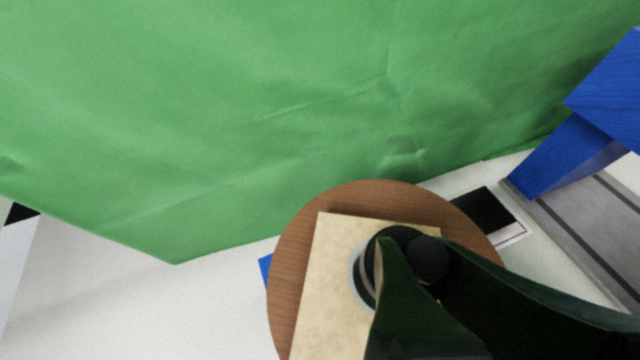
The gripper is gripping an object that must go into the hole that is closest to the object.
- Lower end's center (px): (395, 268)
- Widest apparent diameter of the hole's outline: 82 px
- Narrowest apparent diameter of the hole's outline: 71 px
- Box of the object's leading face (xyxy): [359, 231, 433, 310]
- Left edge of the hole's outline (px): (352, 275)
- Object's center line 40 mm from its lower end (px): (424, 258)
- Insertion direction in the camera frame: [0.08, 0.54, 0.84]
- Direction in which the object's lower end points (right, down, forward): [-0.02, 0.44, 0.90]
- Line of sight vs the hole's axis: 15 degrees
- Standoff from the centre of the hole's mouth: 0.007 m
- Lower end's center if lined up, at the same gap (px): (391, 272)
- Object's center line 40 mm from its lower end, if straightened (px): (413, 246)
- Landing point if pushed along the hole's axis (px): (393, 270)

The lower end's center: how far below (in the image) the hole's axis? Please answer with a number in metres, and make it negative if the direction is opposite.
-0.002

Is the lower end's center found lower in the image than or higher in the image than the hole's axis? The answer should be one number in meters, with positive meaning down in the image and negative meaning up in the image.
-0.002

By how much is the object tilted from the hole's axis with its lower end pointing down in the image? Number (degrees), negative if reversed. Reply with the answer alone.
-7

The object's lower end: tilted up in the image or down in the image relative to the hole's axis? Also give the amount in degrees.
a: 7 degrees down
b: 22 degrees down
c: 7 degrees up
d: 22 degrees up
c

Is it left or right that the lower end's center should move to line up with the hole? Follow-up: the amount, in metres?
Left, 0.003 m

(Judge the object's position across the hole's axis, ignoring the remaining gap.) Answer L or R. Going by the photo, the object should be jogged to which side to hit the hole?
L
